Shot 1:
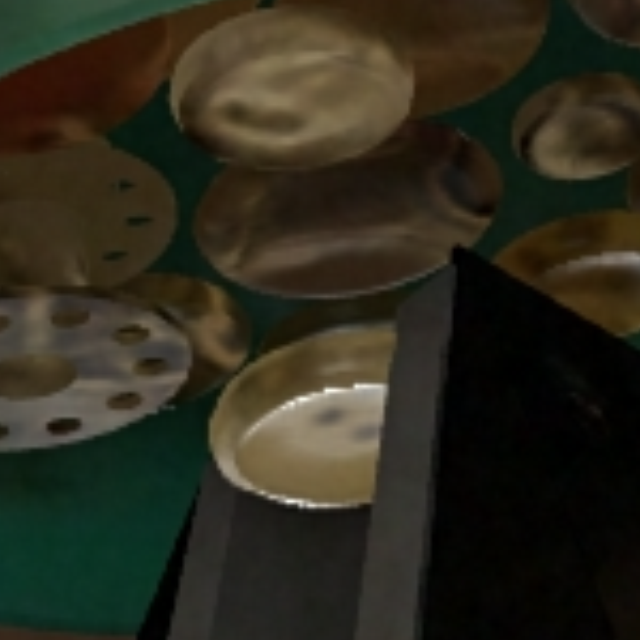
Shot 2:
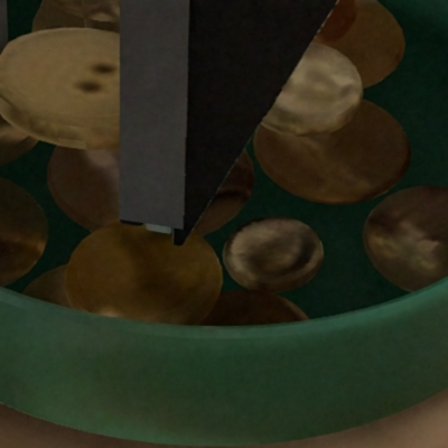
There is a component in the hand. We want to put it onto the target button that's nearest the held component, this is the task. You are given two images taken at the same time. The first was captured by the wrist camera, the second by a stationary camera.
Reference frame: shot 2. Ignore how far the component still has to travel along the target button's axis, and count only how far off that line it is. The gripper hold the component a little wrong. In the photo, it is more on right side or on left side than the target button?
Left side

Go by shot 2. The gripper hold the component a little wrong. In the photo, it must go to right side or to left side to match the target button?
Right side

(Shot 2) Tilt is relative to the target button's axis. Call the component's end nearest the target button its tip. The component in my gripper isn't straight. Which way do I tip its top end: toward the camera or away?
Toward the camera.

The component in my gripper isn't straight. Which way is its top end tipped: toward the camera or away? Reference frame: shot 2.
Away from the camera.

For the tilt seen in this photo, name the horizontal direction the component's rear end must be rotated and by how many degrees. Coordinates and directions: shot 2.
Left, 1.9°

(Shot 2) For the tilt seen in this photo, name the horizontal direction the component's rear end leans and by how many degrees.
Right, 1.9°

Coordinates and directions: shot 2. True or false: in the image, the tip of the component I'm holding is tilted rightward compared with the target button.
False
